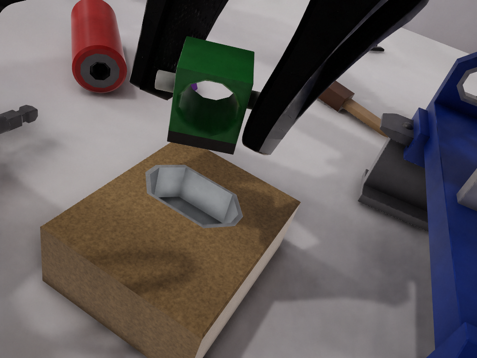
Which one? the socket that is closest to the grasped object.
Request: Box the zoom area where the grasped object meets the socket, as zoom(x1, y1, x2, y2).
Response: zoom(70, 30, 320, 280)
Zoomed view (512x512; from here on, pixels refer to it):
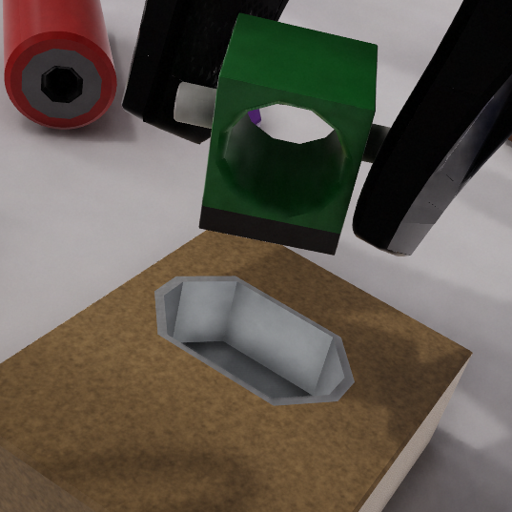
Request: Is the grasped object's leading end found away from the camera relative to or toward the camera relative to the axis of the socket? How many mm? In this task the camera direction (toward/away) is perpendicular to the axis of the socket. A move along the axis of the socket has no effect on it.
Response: away, 0.8 mm
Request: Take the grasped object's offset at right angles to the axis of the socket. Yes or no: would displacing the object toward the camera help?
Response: Yes
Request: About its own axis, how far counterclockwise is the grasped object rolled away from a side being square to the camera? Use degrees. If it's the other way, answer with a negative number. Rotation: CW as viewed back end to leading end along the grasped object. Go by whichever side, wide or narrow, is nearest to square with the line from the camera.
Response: +1
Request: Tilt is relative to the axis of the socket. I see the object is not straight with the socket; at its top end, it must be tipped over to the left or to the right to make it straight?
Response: It must be tipped to the right.
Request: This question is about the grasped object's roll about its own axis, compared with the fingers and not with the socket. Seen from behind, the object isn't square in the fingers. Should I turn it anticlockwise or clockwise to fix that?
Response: clockwise
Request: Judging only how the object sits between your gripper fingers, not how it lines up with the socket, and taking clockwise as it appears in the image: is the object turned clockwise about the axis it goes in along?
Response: No
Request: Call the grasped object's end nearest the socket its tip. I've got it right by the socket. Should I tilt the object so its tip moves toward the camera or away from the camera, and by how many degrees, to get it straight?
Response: Tip toward the camera, 5°
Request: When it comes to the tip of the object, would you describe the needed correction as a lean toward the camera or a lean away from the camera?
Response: Toward
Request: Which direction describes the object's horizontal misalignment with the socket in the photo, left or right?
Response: Left
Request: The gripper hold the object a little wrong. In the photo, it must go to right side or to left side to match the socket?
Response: Right side
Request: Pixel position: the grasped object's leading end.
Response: (273, 206)
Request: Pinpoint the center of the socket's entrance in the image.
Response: (253, 335)
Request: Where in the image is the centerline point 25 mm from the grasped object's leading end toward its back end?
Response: (301, 73)
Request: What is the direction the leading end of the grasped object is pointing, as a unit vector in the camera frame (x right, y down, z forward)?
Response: [-0.22, 0.70, 0.68]
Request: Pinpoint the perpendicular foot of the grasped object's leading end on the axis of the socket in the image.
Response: (285, 212)
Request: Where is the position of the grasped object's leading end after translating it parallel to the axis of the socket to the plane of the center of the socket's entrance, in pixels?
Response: (242, 330)
